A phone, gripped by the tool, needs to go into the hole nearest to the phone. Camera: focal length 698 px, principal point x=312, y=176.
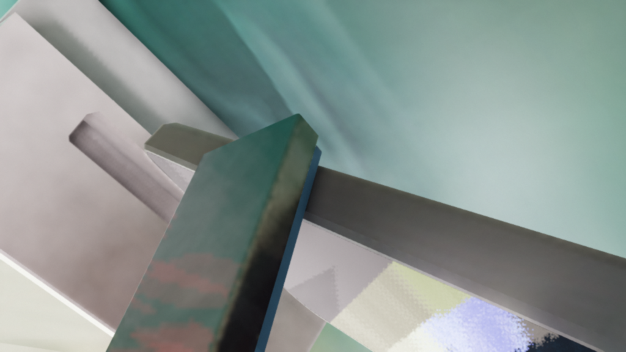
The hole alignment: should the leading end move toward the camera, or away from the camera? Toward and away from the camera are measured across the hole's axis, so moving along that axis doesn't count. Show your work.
Leading end at x=236, y=219, hole at x=182, y=210
Gap along the axis ≈ 17.5 mm
Pushed straight in, it lands at x=209, y=216
Its miss has a component of 27.7 px away from the camera
Scale that way ≈ 2.88 px/mm
Offset = 27.7 / 2.88 = 9.6 mm
Final answer: Toward

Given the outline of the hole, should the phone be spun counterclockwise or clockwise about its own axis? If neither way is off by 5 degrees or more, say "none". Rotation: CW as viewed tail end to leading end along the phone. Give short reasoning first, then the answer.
Across its leading end, its midline runs from x=225, y=232 to x=247, y=207
Matched to the hole, that would run from x=225, y=232 to x=247, y=206
So it's rolled about 2° clockwise
Final answer: none

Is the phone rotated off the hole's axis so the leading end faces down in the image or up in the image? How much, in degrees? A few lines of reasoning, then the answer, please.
Leading end at x=236, y=219
50 mm back along its center line: x=325, y=266
If it were straight, that would be at x=340, y=230
The difference has a component of 37.2 px down in the image
At about 4.19 px/mm, that's 37.2 / 4.19 = 8.9 mm
Its tail end leans asin(8.9 / 50) = 10° that way, so its leading end points up in the image
Final answer: Up, 10 degrees

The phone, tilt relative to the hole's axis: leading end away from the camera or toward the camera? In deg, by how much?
Away, 3 degrees

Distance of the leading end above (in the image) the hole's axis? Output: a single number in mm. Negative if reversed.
-1.3

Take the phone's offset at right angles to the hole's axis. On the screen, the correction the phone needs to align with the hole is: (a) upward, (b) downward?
(a) upward

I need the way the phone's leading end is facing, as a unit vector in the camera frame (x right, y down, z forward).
[-0.52, -0.17, 0.84]

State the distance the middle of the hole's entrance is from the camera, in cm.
22.1 cm

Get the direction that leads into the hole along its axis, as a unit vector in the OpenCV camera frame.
[-0.59, 0.00, 0.81]

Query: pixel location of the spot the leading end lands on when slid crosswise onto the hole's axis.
x=208, y=212
